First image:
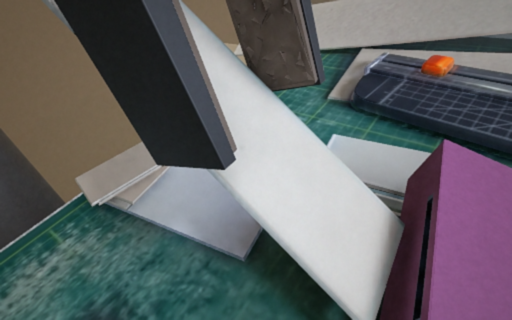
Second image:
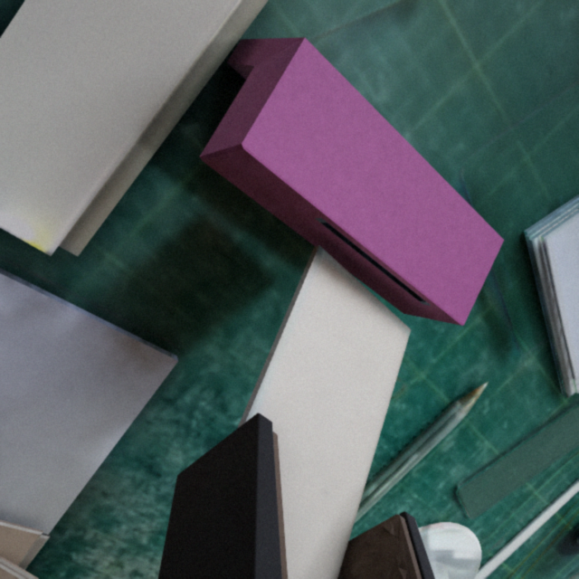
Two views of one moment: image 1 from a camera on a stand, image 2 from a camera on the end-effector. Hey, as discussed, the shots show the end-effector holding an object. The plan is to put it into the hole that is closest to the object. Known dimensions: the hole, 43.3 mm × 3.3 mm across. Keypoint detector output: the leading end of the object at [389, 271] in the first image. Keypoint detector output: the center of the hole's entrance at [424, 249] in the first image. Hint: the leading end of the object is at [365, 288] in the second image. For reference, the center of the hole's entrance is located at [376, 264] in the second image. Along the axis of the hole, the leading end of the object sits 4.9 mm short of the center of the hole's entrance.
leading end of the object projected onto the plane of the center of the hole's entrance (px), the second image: [372, 274]
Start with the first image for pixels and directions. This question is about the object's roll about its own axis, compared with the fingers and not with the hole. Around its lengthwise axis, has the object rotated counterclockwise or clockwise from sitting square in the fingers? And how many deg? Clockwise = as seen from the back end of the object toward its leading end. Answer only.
1° counterclockwise
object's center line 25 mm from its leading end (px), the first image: [332, 214]
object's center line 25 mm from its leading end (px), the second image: [340, 359]
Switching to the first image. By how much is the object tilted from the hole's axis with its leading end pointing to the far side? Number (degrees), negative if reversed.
+12
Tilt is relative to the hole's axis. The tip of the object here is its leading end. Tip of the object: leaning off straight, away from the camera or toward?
Away
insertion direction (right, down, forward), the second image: [0.47, -0.86, 0.17]
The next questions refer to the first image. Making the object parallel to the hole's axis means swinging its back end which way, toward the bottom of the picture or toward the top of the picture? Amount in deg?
17° down
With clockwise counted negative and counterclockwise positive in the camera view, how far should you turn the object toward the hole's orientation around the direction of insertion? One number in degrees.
-3°
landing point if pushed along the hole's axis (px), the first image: [404, 280]
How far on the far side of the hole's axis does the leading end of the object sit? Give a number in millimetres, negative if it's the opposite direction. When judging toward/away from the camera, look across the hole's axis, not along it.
+2.9
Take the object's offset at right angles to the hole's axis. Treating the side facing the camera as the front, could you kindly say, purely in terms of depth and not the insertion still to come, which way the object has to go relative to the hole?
Toward the front
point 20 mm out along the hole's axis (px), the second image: [344, 326]
